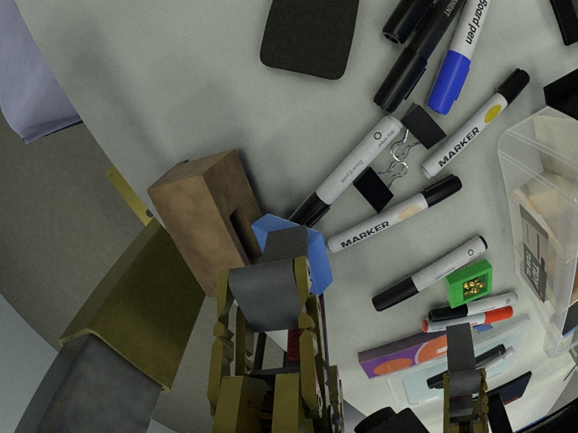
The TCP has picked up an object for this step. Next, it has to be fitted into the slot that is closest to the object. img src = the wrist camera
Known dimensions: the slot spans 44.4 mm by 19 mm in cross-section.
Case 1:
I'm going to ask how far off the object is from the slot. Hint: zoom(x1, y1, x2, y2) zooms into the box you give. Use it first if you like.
zoom(180, 160, 340, 320)
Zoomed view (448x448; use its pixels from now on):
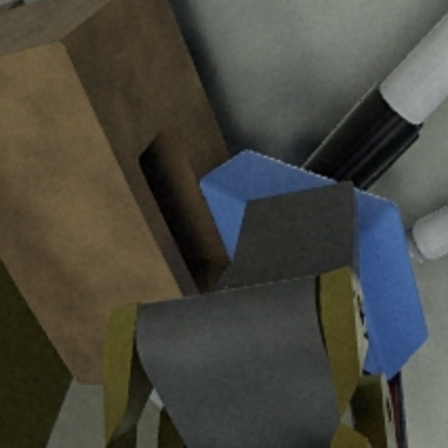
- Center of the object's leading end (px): [245, 228]
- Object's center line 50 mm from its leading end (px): [381, 292]
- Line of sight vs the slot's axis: 58°
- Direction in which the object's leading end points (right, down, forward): [-0.66, -0.23, 0.71]
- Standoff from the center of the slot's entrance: 6.5 mm
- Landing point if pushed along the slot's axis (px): [224, 229]
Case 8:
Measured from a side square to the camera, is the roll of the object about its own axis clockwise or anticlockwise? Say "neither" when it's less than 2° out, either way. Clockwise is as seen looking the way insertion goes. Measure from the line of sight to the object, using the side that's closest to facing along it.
Clockwise
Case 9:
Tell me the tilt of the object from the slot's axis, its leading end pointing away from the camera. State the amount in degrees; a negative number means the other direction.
24
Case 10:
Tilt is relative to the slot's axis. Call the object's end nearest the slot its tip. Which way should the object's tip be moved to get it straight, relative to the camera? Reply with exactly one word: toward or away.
toward
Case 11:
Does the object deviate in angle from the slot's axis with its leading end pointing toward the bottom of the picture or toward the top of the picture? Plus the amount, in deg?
Up, 20°
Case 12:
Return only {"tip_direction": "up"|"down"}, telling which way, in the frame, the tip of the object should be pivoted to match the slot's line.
{"tip_direction": "down"}
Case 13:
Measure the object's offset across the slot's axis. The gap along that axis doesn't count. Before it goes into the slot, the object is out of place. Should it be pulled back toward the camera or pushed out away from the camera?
Pulled back
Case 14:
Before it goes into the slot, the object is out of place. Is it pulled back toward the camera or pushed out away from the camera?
Pushed out
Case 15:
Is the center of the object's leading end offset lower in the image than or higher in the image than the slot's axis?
Lower
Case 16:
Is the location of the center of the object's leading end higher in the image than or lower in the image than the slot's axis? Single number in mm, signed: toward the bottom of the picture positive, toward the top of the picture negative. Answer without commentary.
5.0
